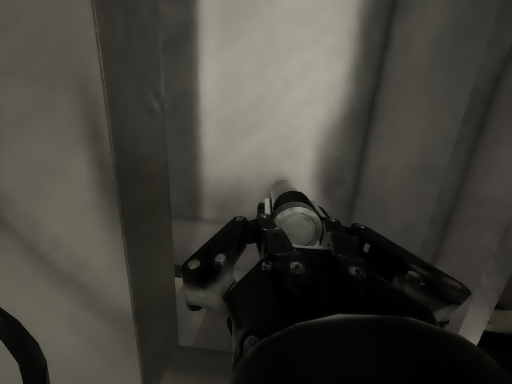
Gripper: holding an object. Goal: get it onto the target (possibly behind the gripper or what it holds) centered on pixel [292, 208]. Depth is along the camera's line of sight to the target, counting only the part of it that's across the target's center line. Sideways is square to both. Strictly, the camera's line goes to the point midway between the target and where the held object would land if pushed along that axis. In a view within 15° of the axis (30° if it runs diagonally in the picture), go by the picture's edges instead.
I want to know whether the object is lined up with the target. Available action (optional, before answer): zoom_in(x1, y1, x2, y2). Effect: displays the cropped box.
zoom_in(240, 150, 340, 250)
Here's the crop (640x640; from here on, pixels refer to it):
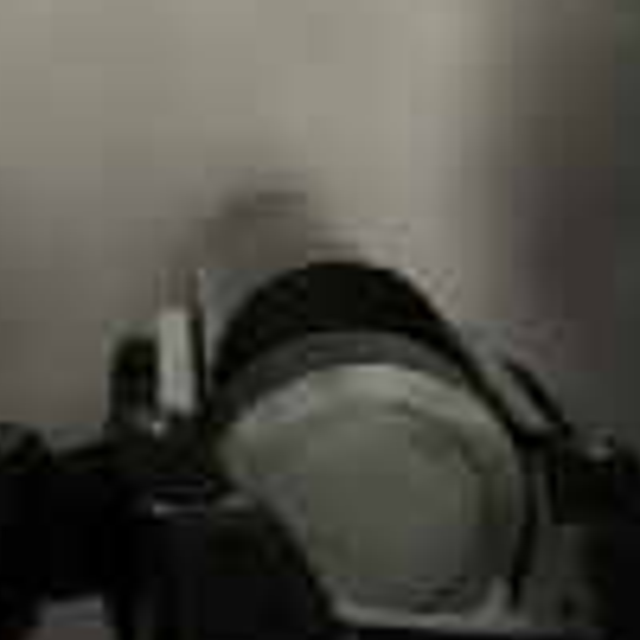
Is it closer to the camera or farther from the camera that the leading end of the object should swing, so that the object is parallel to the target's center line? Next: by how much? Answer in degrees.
4 degrees farther
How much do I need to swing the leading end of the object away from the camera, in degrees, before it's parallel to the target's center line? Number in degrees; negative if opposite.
4
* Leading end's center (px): (342, 470)
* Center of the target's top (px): (332, 377)
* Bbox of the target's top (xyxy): [213, 260, 454, 487]
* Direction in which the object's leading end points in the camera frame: [0.06, -0.28, 0.96]
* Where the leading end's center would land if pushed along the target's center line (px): (309, 387)
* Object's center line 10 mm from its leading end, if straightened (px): (355, 502)
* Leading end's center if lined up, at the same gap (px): (372, 457)
